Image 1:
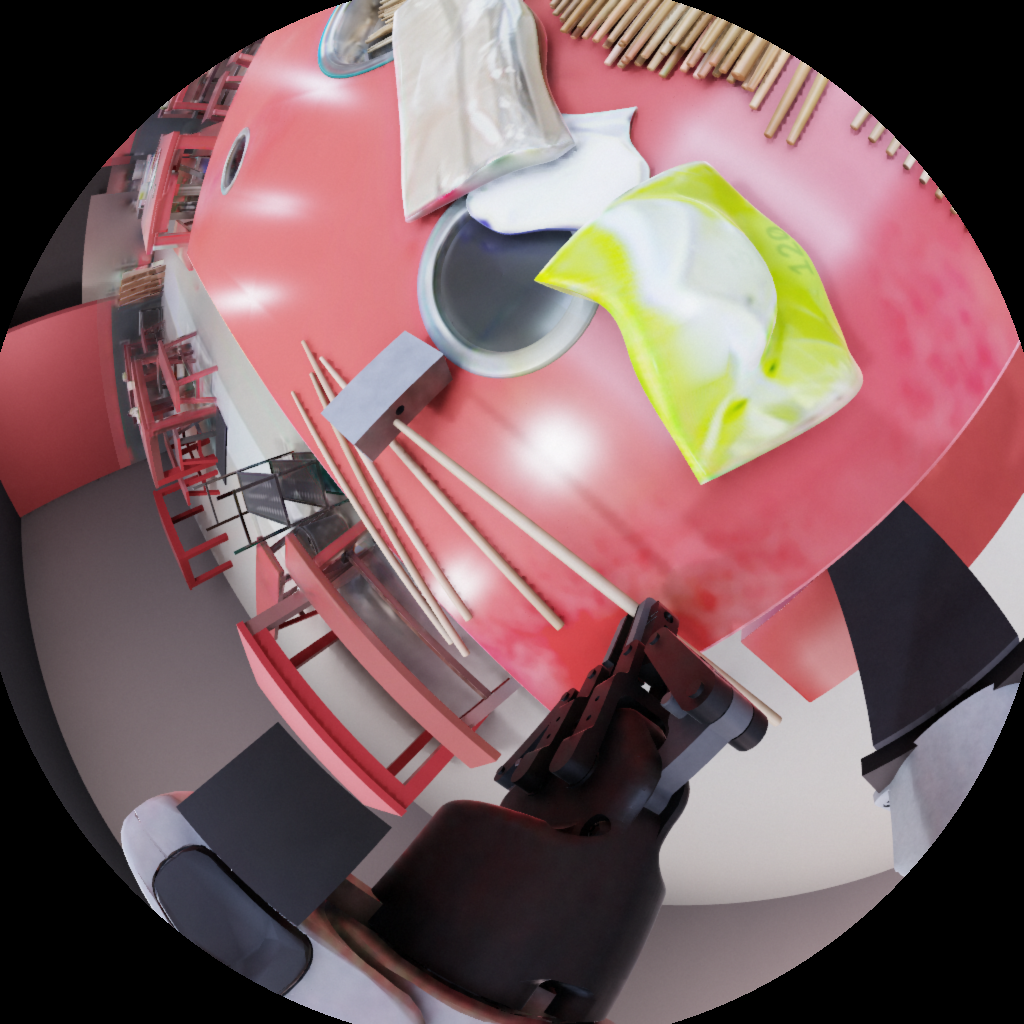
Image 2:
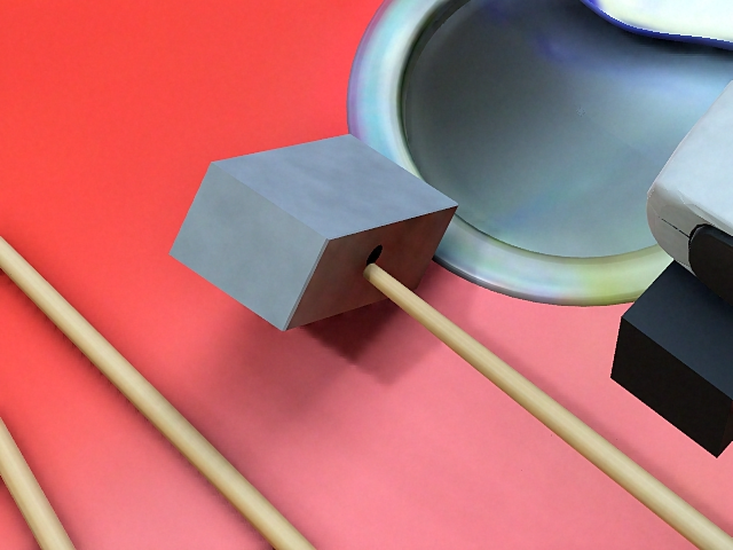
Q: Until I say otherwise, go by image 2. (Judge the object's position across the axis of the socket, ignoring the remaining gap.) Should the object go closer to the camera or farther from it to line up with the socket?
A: Farther

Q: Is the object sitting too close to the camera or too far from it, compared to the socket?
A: Too close

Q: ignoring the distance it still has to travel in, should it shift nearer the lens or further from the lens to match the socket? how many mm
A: further from the lens, 5.6 mm

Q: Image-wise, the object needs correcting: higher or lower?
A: Higher

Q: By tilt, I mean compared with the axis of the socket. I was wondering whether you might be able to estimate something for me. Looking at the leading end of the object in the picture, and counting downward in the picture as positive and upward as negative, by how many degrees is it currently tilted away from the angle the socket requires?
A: -5°

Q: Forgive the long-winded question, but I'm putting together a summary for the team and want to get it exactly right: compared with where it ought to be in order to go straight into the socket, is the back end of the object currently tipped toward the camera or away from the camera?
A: Away

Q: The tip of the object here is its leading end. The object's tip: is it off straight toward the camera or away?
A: Toward, by 4°.

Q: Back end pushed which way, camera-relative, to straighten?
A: Toward the camera.
